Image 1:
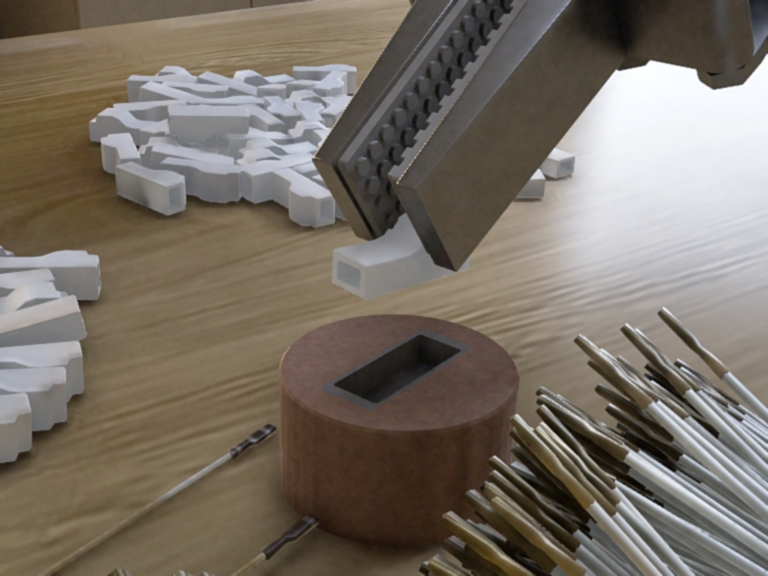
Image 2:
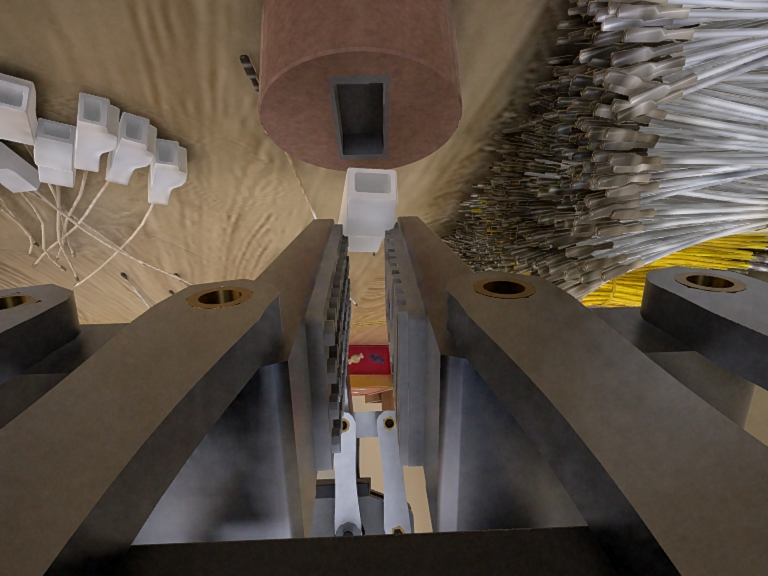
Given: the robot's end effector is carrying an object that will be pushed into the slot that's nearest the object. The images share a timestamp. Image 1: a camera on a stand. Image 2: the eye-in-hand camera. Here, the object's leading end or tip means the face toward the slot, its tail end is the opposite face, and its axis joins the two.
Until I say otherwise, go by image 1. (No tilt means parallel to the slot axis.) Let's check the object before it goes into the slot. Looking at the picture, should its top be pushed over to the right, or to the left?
Left
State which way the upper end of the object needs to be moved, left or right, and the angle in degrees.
Left, 2 degrees
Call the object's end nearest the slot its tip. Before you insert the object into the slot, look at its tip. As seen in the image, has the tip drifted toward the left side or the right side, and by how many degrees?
The left side, 2 degrees
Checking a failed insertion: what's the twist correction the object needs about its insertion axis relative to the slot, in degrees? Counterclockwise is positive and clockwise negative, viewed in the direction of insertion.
9°
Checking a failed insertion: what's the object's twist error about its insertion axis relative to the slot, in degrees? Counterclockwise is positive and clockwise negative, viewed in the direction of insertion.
-9°
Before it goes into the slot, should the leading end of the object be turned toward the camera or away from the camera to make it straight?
away
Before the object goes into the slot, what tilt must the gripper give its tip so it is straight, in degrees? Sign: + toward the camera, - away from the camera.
-3°
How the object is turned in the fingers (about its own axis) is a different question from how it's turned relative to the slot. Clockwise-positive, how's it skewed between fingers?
+8°
